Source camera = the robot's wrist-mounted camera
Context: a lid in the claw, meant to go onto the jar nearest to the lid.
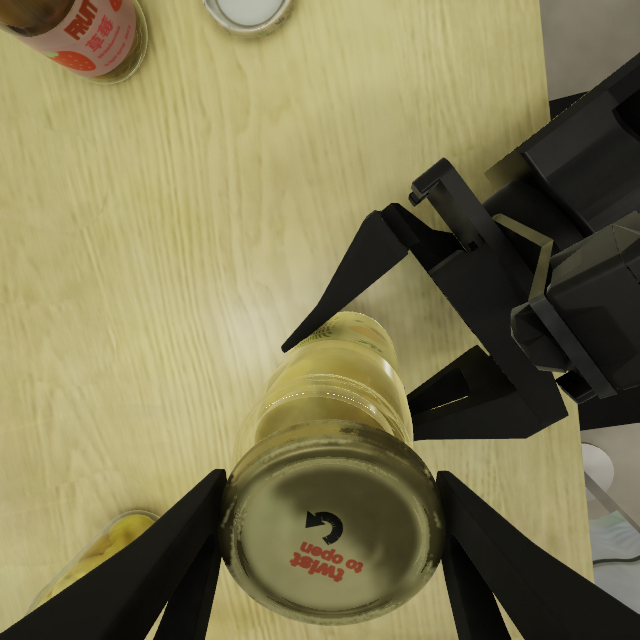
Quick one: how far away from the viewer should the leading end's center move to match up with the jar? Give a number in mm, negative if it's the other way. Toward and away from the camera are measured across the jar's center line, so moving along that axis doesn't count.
-6
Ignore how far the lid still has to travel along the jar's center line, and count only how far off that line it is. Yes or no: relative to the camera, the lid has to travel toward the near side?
Yes
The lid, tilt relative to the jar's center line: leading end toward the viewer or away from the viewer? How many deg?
5 degrees toward
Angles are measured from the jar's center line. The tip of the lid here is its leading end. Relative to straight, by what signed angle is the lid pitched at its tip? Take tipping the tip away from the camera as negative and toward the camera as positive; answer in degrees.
+5°
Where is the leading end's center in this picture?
[330, 515]
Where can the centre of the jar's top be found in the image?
[319, 477]
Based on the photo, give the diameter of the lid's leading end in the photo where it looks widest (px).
219
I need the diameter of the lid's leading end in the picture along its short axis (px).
182
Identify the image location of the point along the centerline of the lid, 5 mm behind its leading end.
[331, 531]
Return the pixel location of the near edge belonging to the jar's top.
[335, 389]
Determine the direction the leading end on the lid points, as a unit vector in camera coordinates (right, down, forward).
[0.01, -0.26, 0.96]
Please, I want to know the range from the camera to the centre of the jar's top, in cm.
11.7 cm
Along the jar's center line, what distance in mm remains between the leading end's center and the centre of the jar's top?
7 mm
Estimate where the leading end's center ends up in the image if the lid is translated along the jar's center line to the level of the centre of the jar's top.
[333, 499]
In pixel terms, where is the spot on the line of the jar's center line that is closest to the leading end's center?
[315, 492]
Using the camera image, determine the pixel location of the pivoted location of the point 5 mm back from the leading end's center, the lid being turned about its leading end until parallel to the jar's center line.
[328, 528]
